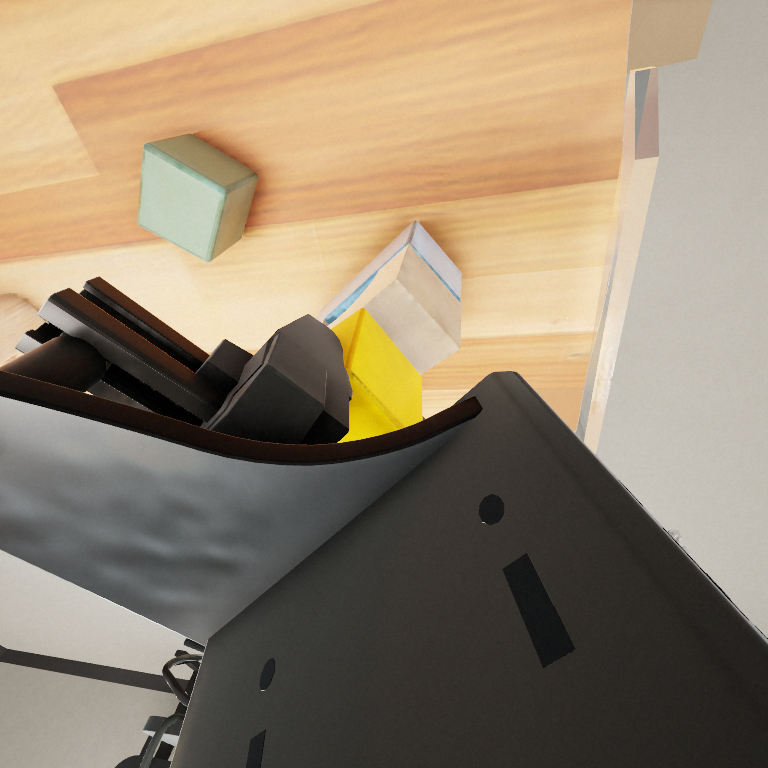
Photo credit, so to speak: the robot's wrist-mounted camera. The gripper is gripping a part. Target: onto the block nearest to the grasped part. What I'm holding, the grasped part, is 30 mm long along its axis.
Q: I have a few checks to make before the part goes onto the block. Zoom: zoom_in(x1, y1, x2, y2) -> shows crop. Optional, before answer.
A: zoom_in(200, 60, 620, 480)
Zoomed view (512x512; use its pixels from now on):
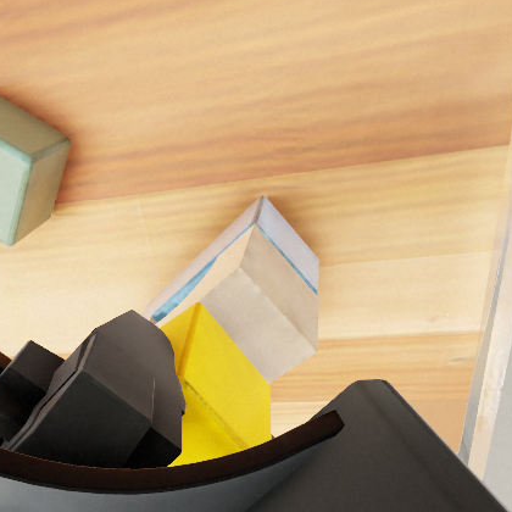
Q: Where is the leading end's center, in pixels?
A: (191, 373)
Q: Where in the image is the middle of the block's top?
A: (195, 374)
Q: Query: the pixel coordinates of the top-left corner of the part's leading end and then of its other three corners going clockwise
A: (109, 360), (199, 298), (272, 386), (184, 434)
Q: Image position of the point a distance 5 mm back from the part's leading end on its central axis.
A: (188, 385)
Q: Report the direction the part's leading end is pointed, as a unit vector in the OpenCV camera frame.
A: [0.07, -0.60, 0.80]
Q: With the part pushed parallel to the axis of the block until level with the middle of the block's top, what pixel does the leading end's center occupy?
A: (201, 346)
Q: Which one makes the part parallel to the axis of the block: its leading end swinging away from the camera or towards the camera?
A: Towards
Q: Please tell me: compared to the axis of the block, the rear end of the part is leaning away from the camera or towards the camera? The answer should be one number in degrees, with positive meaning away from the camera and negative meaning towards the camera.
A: -3
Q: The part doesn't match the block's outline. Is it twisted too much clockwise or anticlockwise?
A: clockwise
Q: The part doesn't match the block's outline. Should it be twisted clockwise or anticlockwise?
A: anticlockwise
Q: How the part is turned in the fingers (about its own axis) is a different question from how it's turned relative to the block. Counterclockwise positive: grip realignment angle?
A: +8°
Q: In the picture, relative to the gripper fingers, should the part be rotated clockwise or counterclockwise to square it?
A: It should be rotated counterclockwise.
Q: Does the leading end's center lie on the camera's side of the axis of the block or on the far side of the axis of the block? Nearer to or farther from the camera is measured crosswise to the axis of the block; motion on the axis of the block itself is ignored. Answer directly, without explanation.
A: Camera's side
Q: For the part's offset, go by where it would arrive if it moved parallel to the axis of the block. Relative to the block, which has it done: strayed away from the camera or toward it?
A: toward
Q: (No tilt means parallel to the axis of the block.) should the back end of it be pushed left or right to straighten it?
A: left
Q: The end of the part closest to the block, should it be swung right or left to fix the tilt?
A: It should be swung right.
